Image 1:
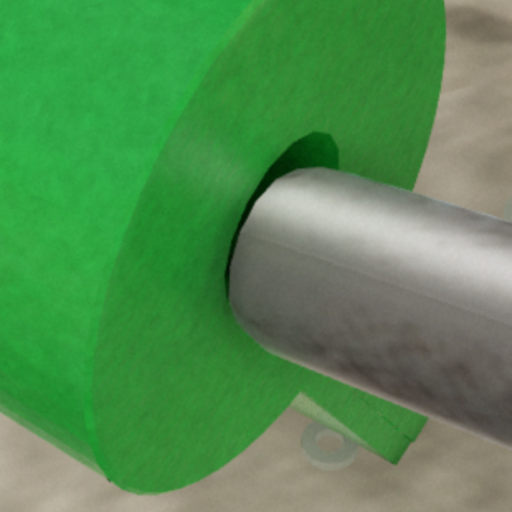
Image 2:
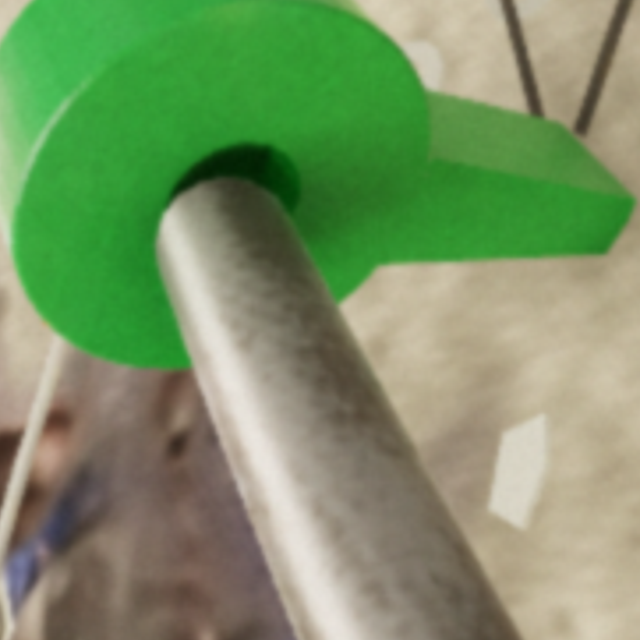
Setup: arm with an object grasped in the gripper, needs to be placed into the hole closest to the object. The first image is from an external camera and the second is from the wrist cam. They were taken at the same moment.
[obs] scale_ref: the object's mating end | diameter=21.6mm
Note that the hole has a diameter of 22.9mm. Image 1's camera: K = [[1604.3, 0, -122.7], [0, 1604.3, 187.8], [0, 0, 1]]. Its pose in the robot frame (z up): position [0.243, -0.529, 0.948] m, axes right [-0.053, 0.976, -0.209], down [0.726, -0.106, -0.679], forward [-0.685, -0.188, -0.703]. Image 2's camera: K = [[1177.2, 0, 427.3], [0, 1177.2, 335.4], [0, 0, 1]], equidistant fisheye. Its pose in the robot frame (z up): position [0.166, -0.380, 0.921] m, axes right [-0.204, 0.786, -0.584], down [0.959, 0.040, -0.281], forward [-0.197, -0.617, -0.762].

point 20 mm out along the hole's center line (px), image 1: (441, 298)

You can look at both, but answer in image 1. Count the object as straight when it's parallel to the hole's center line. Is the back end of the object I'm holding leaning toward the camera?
Yes.

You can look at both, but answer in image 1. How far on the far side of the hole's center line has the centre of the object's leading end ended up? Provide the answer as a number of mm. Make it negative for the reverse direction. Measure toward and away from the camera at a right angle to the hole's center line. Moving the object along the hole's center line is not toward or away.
-3.2

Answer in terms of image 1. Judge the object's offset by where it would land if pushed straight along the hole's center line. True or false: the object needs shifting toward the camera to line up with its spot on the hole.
False
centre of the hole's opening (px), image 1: (283, 224)
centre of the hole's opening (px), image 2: (233, 203)
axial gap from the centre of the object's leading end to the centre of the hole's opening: 2.7 mm
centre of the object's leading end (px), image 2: (219, 232)
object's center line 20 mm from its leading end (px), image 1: (443, 310)
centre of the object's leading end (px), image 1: (281, 253)
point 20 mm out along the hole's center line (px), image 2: (282, 282)

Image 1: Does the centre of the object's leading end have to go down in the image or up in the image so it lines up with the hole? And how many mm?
up, 3.1 mm

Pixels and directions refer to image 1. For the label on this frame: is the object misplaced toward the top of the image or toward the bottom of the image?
Bottom
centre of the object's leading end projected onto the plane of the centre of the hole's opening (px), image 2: (213, 222)
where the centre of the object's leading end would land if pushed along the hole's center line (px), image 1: (261, 243)

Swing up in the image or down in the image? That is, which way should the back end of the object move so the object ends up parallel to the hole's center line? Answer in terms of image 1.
down

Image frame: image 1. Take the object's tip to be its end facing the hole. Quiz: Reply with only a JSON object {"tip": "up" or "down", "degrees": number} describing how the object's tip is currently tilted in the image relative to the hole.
{"tip": "down", "degrees": 6}
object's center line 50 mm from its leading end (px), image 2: (314, 442)
